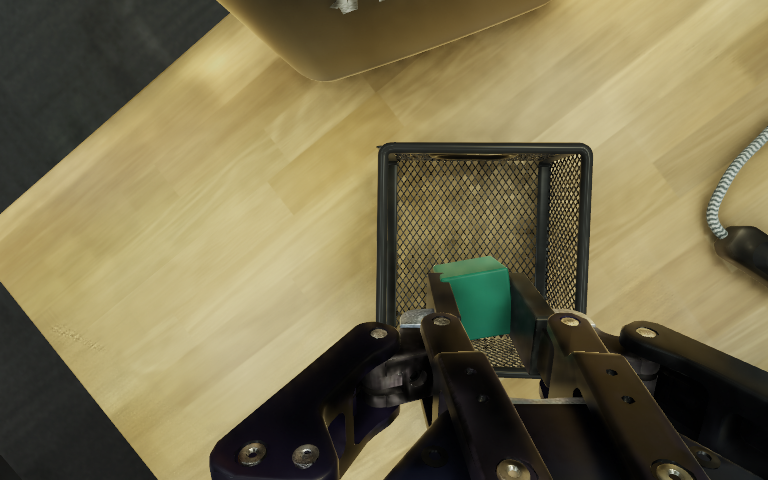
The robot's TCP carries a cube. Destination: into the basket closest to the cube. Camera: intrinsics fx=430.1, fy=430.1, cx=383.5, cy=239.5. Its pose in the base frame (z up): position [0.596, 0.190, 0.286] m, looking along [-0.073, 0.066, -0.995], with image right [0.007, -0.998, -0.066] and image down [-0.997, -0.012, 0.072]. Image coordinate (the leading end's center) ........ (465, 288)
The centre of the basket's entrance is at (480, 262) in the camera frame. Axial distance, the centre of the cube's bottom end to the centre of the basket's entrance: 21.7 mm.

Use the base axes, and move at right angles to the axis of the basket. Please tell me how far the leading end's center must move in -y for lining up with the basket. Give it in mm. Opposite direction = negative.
9.5
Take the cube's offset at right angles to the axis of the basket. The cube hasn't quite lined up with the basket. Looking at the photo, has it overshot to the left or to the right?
It has overshot to the left.
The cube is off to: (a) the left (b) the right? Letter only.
a
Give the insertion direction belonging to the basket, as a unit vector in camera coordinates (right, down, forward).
[0.07, -0.07, 1.00]
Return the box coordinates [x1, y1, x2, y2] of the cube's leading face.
[432, 255, 498, 322]
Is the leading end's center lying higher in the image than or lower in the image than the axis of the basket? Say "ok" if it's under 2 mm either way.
lower
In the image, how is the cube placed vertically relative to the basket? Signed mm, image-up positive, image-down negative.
-9.0 mm
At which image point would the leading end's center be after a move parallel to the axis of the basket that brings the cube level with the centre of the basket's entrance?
(460, 280)
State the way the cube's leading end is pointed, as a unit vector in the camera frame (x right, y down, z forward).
[0.01, -0.16, 0.99]
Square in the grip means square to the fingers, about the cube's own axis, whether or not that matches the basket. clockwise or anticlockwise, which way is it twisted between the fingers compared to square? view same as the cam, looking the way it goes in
anticlockwise
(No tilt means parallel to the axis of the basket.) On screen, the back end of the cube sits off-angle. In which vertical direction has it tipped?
Down
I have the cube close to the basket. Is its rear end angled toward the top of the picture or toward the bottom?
Bottom
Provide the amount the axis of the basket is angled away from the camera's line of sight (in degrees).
11 degrees
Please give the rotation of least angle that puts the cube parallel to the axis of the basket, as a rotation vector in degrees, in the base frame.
[-3, 5, 0]
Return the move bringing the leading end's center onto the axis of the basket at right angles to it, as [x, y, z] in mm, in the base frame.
[9.1, -9.5, 0.0]
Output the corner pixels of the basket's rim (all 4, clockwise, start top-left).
(386, 151), (583, 151), (574, 371), (384, 365)
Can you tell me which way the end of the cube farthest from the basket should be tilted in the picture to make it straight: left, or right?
Left
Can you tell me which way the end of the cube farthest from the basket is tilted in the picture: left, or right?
Right
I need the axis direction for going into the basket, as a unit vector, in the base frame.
[0.00, 0.00, -1.00]
